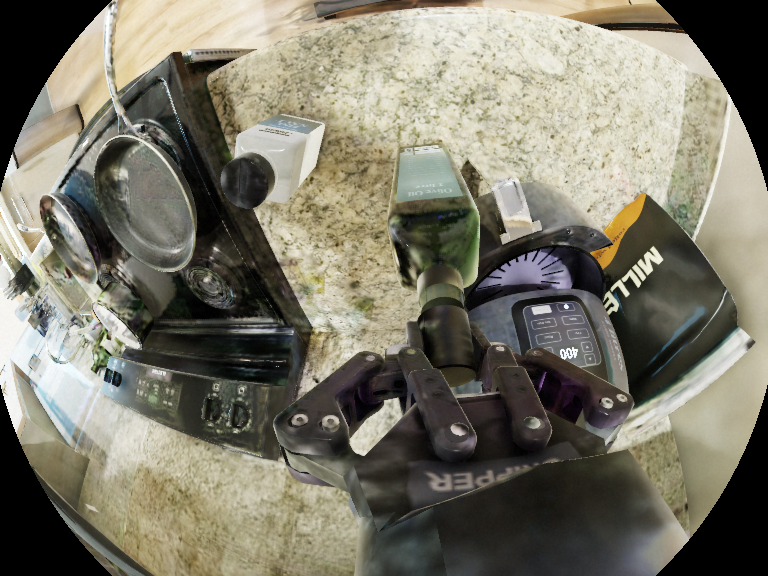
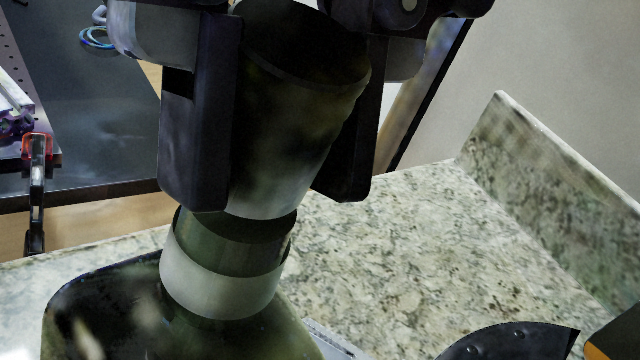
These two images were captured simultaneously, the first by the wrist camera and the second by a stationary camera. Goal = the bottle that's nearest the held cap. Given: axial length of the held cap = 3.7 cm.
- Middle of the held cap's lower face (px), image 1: (442, 320)
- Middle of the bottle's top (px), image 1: (442, 312)
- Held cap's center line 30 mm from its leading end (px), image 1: (447, 366)
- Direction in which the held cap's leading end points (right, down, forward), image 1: [0.03, -0.75, 0.67]
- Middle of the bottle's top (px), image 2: (243, 201)
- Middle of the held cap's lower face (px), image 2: (244, 169)
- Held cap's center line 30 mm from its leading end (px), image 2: (289, 67)
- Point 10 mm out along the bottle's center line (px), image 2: (253, 171)
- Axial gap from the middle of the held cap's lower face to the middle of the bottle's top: 9 mm
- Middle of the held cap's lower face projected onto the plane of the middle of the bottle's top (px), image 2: (236, 195)
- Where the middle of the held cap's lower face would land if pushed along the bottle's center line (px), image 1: (441, 309)
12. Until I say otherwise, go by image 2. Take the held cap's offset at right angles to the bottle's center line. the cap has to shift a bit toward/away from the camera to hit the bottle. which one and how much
toward, 1 mm
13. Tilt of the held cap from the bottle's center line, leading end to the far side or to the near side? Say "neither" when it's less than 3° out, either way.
neither
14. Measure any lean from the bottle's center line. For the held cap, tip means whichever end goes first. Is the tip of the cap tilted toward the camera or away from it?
away
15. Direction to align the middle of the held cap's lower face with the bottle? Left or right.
Right
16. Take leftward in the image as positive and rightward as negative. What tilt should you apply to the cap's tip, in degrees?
-5°
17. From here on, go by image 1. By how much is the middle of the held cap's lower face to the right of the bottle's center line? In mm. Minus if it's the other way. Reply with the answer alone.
-1
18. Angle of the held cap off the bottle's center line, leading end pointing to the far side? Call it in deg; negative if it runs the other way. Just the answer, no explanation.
-5
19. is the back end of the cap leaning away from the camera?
yes
